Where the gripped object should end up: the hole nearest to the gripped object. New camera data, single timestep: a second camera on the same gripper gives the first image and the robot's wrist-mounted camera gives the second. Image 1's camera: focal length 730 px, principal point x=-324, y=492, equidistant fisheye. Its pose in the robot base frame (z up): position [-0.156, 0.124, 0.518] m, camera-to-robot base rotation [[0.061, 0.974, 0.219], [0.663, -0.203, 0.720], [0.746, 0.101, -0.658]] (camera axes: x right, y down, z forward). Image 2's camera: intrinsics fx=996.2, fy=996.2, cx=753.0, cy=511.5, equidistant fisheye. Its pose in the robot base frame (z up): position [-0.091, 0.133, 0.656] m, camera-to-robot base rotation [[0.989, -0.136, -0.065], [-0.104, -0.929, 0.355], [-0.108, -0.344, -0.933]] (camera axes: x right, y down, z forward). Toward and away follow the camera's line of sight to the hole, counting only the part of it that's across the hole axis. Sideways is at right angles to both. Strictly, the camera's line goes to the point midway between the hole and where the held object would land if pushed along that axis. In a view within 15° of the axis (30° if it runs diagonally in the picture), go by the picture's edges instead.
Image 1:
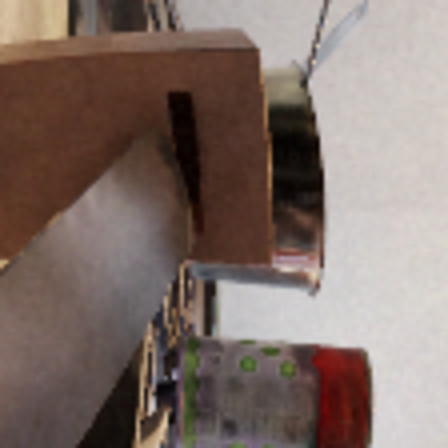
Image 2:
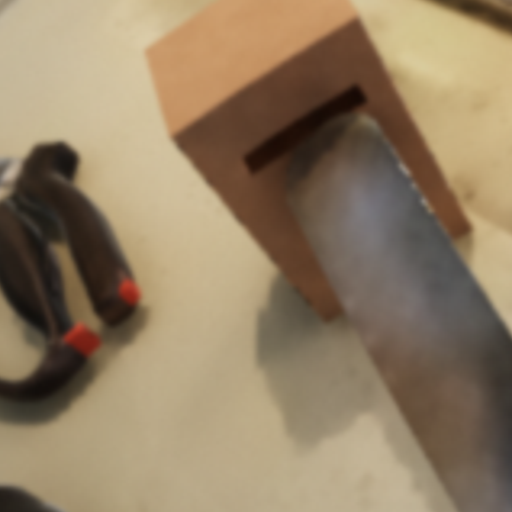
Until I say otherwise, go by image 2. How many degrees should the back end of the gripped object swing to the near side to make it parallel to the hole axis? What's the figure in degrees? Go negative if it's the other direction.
+11

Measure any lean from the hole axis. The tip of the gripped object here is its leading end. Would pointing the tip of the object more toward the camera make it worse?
Yes

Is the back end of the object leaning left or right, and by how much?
Right, 3°

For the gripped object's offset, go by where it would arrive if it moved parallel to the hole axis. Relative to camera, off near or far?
Far

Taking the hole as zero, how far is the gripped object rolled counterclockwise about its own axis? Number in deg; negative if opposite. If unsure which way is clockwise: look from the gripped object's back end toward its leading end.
+14
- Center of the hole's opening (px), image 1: x=186, y=164
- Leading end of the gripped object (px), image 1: x=180, y=173
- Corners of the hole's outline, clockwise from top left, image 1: x=163, y=91, x=192, y=90, x=205, y=234, x=178, y=233
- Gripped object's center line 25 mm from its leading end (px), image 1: x=155, y=213
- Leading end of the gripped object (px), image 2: x=313, y=133
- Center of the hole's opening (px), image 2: x=302, y=129
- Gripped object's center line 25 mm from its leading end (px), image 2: x=358, y=208
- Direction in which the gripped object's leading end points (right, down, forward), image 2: [-0.57, -0.81, 0.15]
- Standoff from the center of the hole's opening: 2 mm
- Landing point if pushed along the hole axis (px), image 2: x=312, y=129
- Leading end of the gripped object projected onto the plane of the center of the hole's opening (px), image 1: x=180, y=171
